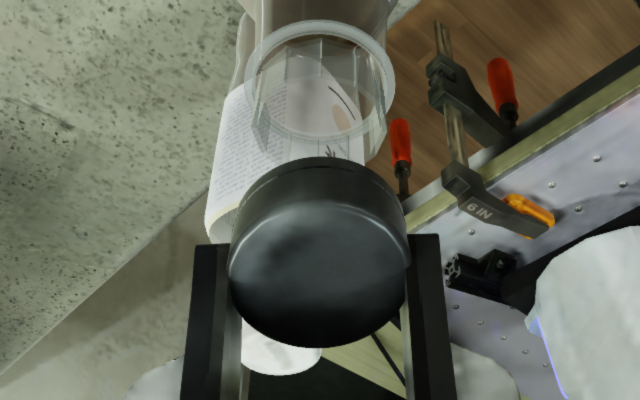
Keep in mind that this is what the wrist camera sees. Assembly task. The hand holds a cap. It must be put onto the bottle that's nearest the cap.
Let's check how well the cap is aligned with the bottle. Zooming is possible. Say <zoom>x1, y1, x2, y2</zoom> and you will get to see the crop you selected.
<zoom>140, 0, 510, 370</zoom>
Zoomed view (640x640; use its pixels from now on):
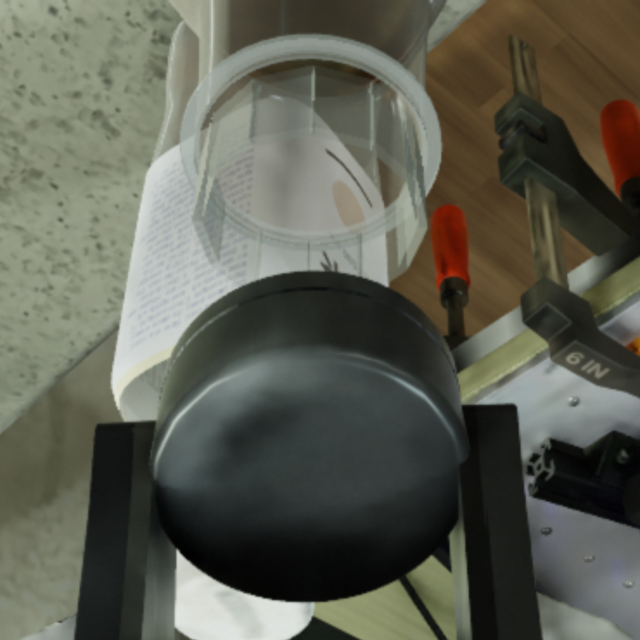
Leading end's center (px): (309, 399)
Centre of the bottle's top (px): (310, 224)
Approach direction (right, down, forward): [0.02, -0.73, 0.68]
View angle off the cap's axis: 34°
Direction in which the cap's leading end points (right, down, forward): [0.01, -0.52, 0.85]
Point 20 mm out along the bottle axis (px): (307, 327)
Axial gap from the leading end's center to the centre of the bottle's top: 25.8 mm
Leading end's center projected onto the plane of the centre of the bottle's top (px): (312, 264)
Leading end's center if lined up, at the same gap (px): (306, 360)
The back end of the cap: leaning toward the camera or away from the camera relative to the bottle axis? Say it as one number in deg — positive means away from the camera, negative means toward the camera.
-16
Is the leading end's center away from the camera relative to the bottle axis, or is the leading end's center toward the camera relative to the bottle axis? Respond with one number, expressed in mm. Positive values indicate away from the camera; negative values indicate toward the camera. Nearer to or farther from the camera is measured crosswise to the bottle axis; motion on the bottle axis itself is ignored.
7.5
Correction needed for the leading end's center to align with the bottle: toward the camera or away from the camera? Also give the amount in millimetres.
Toward, 7.5 mm
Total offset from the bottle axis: 7.5 mm
